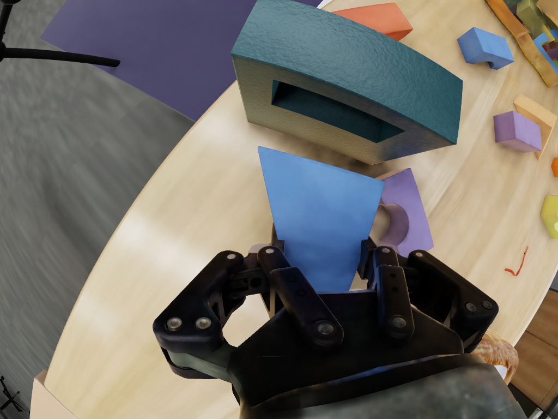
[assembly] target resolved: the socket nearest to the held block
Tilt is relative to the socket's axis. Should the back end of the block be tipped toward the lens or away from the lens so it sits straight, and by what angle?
Toward the lens, 8°
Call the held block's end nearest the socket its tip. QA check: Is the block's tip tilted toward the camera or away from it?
The tip is tilted 8° toward the camera.
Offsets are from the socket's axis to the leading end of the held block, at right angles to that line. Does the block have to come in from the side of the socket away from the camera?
Yes
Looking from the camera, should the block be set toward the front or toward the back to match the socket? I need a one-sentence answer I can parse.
It should be set toward the front.
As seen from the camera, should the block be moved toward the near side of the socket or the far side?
near
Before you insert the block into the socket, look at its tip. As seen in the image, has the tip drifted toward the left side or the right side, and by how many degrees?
The left side, 2 degrees
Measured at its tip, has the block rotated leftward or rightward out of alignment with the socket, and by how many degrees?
Leftward, 2°
